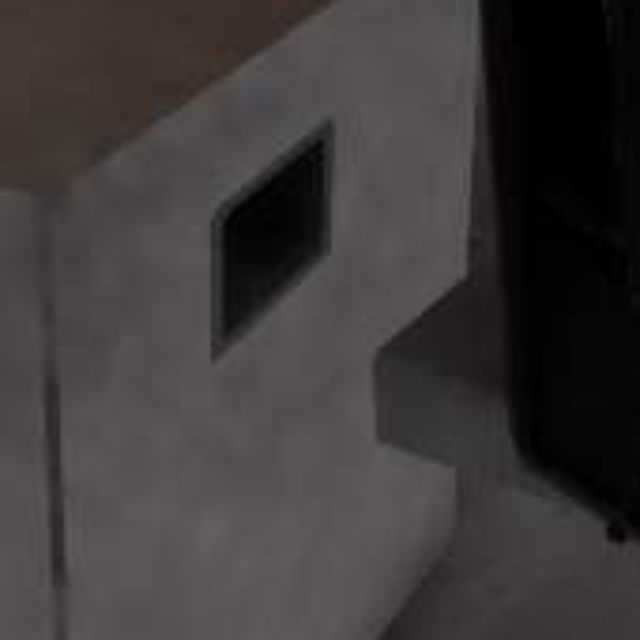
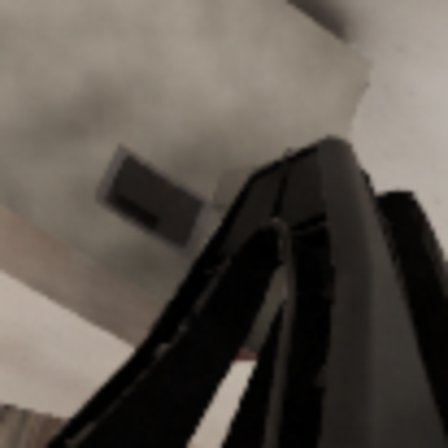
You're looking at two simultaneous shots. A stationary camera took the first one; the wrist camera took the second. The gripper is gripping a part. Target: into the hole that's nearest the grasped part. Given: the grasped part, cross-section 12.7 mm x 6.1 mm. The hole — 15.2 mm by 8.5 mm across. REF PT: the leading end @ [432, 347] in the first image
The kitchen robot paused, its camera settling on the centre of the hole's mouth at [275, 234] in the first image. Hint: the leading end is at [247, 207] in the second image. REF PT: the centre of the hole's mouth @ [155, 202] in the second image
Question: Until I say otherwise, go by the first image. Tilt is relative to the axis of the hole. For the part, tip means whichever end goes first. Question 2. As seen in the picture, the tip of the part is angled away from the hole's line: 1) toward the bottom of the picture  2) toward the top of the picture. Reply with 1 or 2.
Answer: 2
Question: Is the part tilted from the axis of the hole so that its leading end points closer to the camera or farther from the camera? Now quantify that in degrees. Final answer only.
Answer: 9.7° farther
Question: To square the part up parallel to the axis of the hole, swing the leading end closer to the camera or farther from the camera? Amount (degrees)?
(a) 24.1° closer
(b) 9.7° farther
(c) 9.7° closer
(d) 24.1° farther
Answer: c
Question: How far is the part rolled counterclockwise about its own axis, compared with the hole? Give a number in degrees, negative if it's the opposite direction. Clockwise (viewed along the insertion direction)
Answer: 5.7
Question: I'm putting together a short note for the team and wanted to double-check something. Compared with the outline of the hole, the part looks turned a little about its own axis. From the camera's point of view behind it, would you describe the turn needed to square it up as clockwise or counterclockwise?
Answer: Clockwise
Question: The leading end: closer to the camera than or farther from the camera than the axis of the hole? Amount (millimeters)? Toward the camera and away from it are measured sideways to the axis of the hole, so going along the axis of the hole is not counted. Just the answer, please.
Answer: 6.8 mm closer
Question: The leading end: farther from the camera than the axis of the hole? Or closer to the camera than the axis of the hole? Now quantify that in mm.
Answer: 6.8 mm closer
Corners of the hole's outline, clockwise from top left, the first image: [222, 217], [324, 134], [322, 249], [223, 340]
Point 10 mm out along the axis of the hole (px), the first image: [417, 263]
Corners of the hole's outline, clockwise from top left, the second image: [126, 153], [204, 203], [184, 249], [103, 200]
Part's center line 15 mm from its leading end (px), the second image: [318, 200]
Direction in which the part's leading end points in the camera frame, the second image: [-0.64, 0.20, 0.74]
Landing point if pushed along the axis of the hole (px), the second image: [200, 222]
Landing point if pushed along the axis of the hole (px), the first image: [217, 301]
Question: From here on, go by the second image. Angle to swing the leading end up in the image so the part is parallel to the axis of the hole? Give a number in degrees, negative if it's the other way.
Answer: -8.2
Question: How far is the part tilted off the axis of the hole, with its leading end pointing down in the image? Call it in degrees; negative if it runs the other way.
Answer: -8.2
